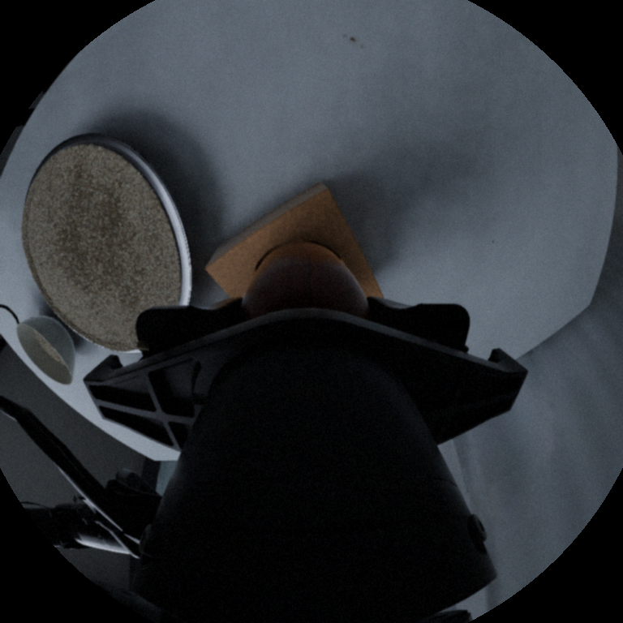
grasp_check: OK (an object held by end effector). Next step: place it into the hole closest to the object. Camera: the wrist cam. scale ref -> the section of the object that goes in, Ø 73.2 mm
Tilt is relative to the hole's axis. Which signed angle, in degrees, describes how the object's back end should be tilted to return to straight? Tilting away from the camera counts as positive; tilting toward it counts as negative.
-3°
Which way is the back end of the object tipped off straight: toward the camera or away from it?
The back end is tipped away from the camera.
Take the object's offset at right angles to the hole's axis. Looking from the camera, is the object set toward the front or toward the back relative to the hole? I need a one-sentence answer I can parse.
It is set toward the front.
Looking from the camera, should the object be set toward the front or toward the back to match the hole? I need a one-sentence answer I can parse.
It should be set toward the back.
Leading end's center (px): (301, 282)
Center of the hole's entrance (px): (300, 285)
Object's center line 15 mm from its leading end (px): (302, 294)
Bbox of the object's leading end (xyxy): [256, 241, 344, 315]
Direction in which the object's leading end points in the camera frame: [-0.08, -0.64, 0.76]
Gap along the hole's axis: 8.4 mm
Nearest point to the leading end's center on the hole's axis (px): (301, 291)
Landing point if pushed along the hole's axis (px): (300, 276)
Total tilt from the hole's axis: 3°
